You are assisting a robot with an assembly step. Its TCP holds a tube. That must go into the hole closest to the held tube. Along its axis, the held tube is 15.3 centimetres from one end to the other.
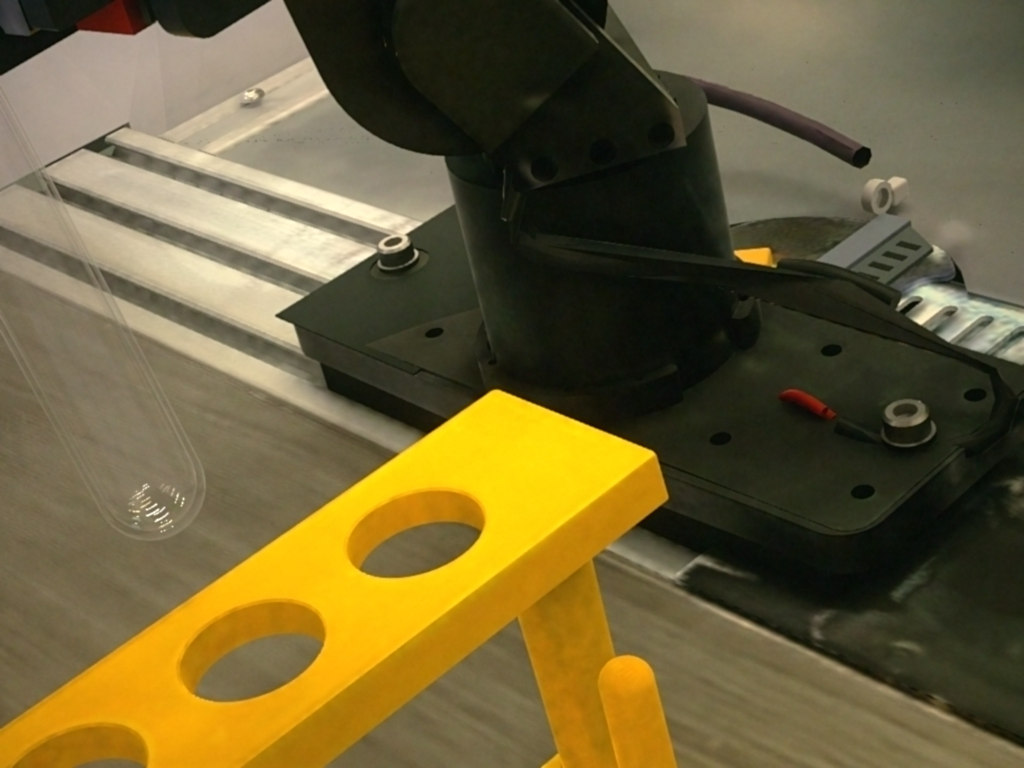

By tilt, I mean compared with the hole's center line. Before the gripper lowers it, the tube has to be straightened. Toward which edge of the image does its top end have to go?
Right
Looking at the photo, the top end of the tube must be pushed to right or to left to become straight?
right
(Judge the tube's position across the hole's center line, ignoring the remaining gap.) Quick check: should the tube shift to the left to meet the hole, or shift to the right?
It should shift to the right.
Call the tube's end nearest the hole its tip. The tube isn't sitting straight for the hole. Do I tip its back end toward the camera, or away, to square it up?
Toward
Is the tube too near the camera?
Yes
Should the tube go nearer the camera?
No
